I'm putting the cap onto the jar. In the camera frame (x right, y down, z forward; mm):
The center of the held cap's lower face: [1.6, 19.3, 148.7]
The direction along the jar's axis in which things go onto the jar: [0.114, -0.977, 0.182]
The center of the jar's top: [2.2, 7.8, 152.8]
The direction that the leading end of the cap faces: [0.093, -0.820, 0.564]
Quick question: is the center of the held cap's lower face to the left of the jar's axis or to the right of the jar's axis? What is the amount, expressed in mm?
right, 0.8 mm
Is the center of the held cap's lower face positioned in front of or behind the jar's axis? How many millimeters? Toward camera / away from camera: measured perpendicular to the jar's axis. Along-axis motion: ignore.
in front, 1.9 mm
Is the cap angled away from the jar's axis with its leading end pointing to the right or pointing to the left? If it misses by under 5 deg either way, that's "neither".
neither
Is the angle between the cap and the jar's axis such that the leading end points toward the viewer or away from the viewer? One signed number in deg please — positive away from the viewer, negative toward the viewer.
+23.8
